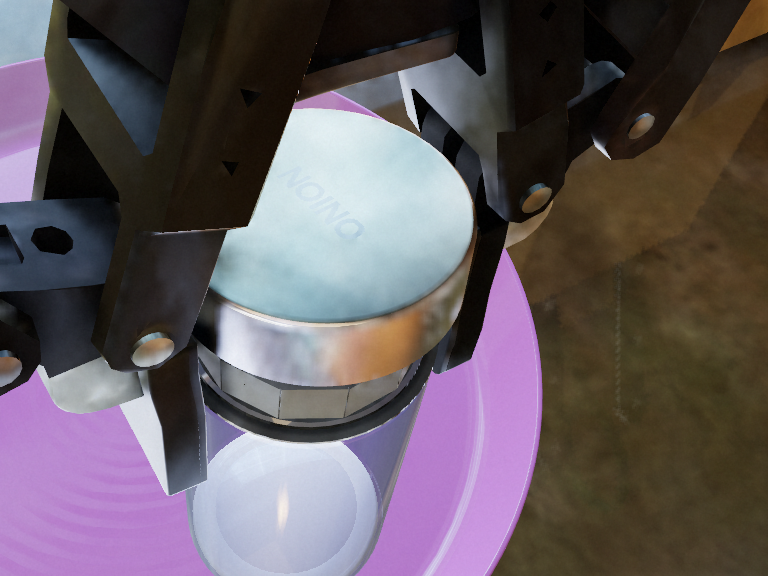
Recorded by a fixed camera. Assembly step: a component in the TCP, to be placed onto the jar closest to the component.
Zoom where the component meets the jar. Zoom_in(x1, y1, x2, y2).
zoom_in(150, 50, 560, 460)
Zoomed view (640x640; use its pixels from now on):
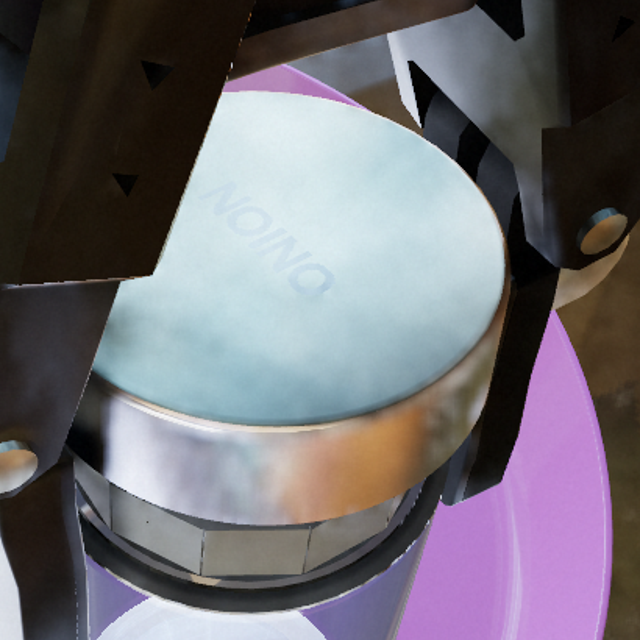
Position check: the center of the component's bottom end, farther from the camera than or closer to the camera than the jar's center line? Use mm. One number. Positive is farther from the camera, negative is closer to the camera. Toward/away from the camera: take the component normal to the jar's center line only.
-1
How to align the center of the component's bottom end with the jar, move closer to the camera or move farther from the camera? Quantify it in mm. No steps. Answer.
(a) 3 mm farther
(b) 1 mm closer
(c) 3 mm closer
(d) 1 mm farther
d
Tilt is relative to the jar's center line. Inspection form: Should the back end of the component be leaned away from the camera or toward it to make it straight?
The back end should be leaned 7° toward the camera.
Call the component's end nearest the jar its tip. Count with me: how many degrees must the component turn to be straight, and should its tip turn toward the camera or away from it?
7 degrees, away from the camera.
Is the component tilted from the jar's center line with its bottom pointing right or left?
right
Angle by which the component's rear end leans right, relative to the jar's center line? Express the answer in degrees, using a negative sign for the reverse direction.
-2
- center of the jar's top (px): (250, 366)
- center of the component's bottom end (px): (262, 339)
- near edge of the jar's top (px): (231, 533)
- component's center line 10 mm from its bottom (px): (266, 263)
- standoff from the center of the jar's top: 7 mm
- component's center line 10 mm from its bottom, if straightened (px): (270, 273)
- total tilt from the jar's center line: 7°
